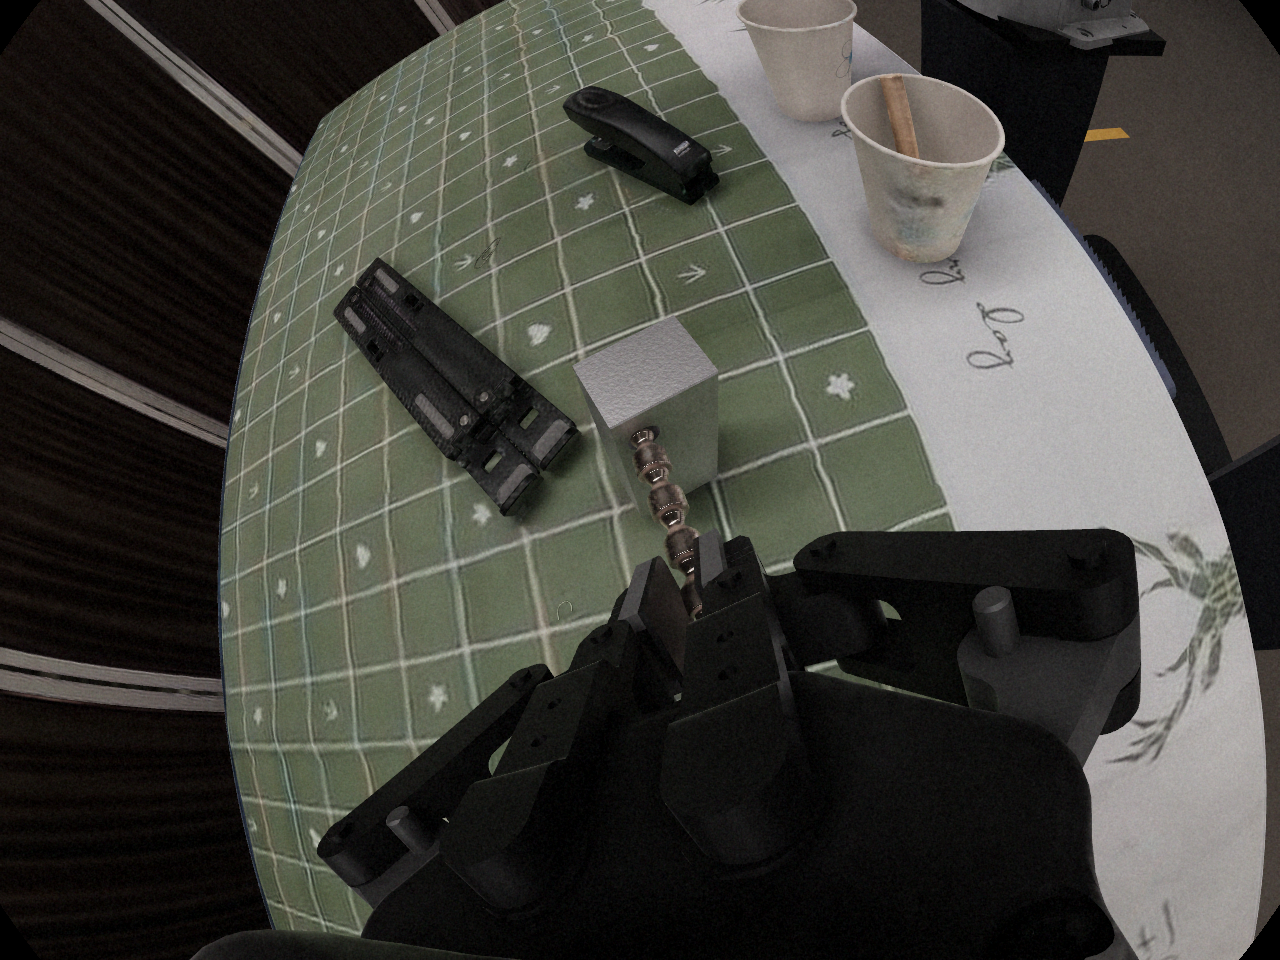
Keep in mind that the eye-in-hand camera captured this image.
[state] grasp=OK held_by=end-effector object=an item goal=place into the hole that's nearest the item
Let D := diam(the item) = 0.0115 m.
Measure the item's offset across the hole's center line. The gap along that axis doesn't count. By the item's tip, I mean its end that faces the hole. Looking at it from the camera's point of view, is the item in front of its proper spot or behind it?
front

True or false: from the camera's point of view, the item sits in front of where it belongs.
True

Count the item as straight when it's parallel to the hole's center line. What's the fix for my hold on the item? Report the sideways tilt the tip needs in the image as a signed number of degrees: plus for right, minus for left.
-9°

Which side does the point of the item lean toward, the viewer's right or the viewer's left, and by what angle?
The viewer's right, 9°

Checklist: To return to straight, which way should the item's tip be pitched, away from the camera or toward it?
The tip should be pitched 10° toward the camera.

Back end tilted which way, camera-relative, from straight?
Toward the camera.

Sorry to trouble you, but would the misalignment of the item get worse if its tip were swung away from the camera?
Yes
